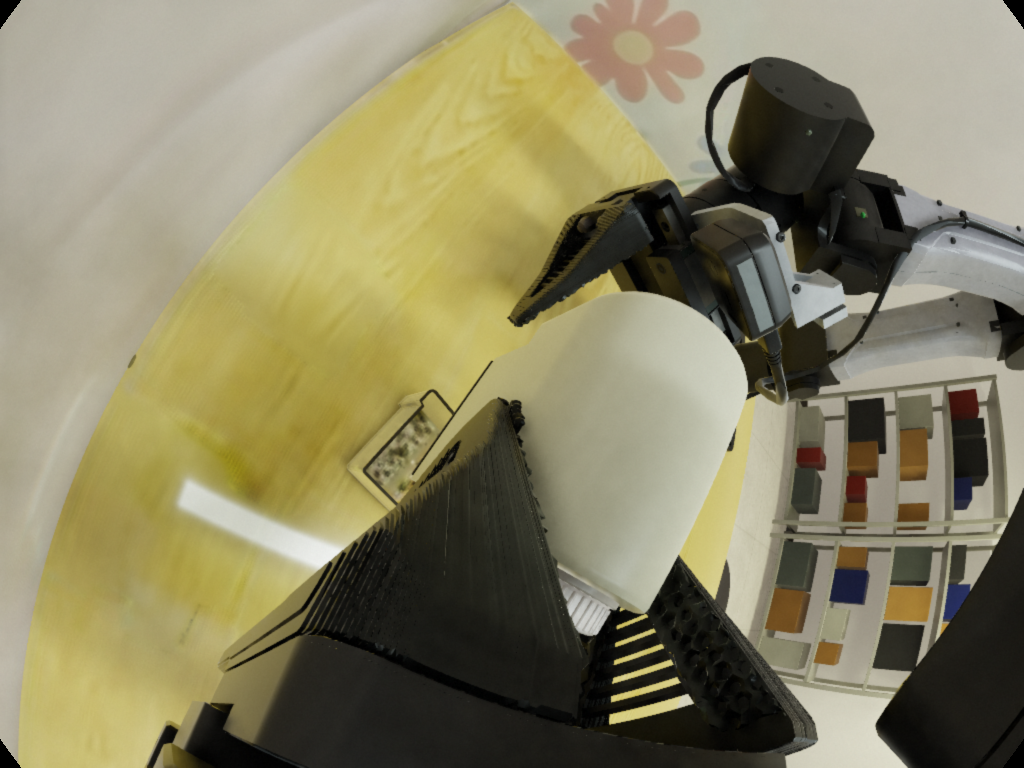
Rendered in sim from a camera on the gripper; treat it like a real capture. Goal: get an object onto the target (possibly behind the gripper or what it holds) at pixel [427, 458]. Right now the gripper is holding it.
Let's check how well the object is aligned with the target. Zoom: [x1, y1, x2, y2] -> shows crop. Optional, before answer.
[220, 168, 820, 768]
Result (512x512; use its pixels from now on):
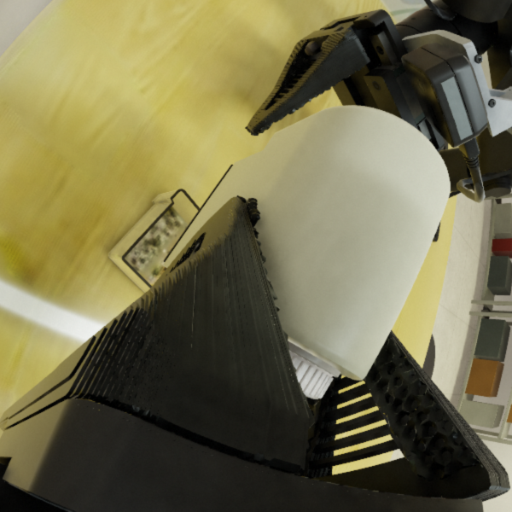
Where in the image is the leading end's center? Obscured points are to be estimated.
(245, 247)
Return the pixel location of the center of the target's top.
(177, 248)
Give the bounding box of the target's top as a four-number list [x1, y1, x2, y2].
[116, 185, 228, 310]
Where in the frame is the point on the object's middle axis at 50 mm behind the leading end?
(318, 254)
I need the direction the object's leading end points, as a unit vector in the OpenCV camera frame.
[-0.42, 0.12, 0.90]
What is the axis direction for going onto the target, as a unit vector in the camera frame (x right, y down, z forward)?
[-0.62, 0.10, 0.78]
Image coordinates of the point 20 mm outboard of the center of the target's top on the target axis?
(194, 250)
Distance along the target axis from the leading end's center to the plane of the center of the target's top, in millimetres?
75.9 mm
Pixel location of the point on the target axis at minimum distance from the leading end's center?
(261, 256)
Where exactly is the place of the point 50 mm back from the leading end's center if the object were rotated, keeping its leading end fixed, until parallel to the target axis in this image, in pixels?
(347, 252)
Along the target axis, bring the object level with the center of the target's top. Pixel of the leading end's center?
(164, 241)
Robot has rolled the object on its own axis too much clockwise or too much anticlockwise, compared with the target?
anticlockwise
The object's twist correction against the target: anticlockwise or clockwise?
The twist correction is clockwise.
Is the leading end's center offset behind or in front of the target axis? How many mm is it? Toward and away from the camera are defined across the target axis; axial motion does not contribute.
In front, 8.8 mm
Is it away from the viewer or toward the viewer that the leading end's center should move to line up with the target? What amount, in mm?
Away, 8.8 mm
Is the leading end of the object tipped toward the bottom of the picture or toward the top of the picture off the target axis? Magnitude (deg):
Up, 1°
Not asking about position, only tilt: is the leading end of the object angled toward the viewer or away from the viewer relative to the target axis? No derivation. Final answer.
Away
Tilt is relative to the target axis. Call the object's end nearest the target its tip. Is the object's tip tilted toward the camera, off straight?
No.
